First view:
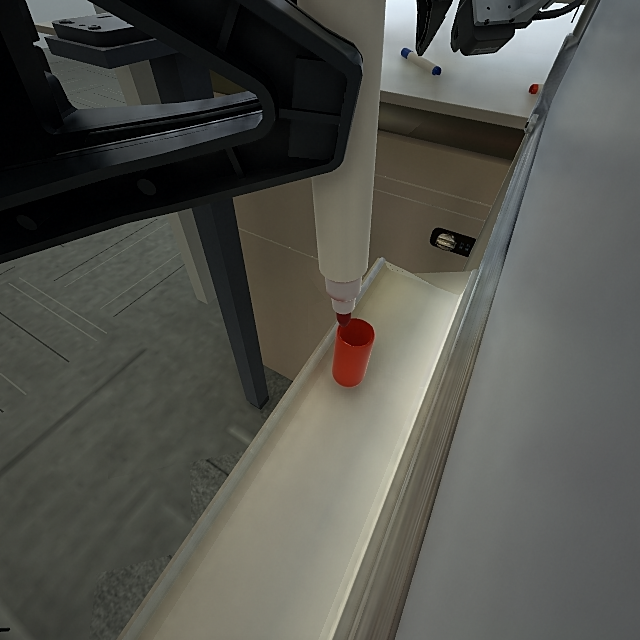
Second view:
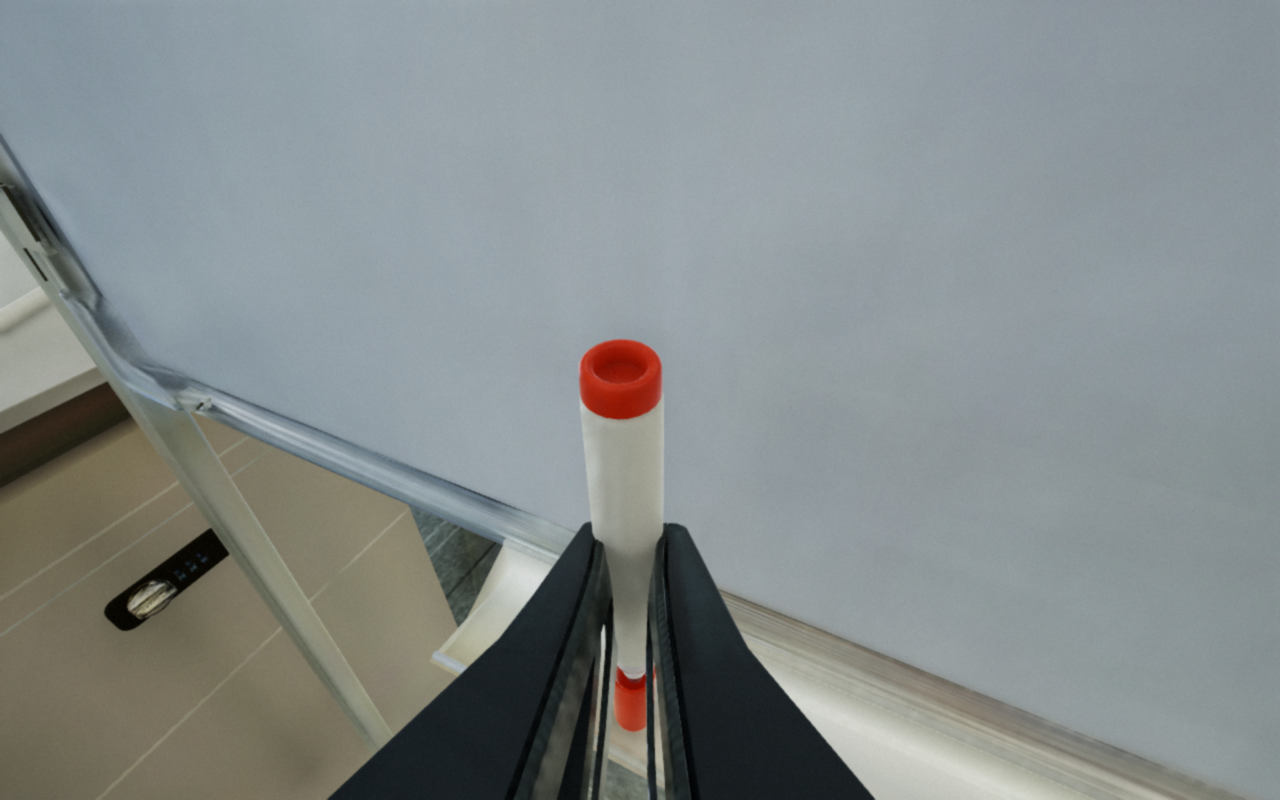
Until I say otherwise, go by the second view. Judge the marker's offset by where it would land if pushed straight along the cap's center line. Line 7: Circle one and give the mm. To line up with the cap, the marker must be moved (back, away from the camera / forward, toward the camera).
Back, away from the camera, 3.6 mm
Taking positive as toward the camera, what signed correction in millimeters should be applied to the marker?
-3.6 mm
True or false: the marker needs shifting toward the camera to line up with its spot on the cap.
False
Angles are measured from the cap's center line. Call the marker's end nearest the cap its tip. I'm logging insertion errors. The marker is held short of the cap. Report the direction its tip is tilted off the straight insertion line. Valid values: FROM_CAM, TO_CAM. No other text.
FROM_CAM
